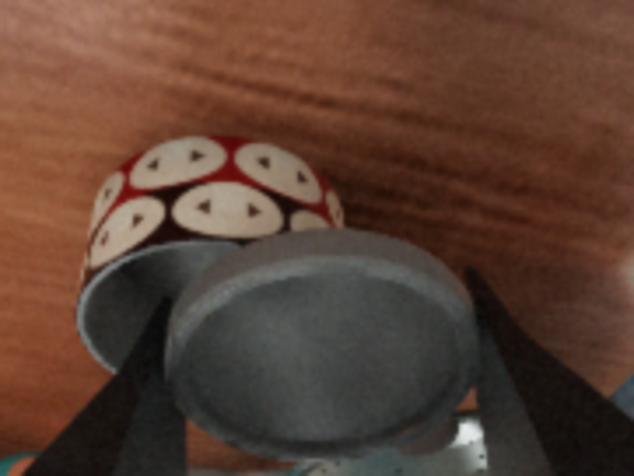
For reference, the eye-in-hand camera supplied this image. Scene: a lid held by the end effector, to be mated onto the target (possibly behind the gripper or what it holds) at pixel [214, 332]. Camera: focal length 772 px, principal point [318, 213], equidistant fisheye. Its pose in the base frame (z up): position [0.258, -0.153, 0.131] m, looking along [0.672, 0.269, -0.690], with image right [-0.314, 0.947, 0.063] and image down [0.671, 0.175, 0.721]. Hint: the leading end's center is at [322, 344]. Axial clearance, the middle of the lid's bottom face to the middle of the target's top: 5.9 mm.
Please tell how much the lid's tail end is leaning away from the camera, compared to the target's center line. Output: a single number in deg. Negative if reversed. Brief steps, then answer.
Leading end at [322, 344]
10 mm back along its center line: [325, 380]
If it were straight, that would be at [325, 384]
The difference has a component of 3.2 px toward the camera
At about 2.49 px/mm, that's 3.2 / 2.49 = 1.3 mm
Its tail end leans asin(1.3 / 10) = 7° that way, so its leading end points away from the camera
Answer: -7

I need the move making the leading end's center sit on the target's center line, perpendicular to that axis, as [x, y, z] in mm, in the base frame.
[9.4, -21.9, 0.0]

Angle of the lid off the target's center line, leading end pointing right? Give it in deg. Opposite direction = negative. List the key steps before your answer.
Leading end at [322, 344]
10 mm back along its center line: [325, 380]
If it were straight, that would be at [325, 384]
The difference has a component of 0.7 px left
At about 4.8 px/mm, that's 0.7 / 4.8 = 0.1 mm
Its tail end leans asin(0.1 / 10) = 1° that way, so its leading end points right
Answer: 1

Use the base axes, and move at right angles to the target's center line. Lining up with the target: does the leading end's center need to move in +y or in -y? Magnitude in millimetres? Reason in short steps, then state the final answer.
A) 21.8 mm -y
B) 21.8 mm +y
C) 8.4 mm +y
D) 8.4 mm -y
Move right ≈ -23.6 mm, along [-0.28, 0.96, 0.00]
Move away from the camera ≈ 2.9 mm, along [0.96, 0.28, 0.00]
y: -23.6 × 0.96 + 2.9 × 0.28 = -21.8 mm
Answer: A

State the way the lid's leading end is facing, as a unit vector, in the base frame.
[0.12, 0.05, -0.99]

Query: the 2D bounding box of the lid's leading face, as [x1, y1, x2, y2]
[168, 225, 474, 433]

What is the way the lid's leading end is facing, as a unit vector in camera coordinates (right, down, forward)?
[-0.05, -0.63, 0.78]

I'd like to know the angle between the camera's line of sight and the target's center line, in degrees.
55

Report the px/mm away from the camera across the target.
2.6

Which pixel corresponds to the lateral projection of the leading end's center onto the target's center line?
[214, 354]

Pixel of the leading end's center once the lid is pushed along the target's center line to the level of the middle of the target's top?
[320, 322]

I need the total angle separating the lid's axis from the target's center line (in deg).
8
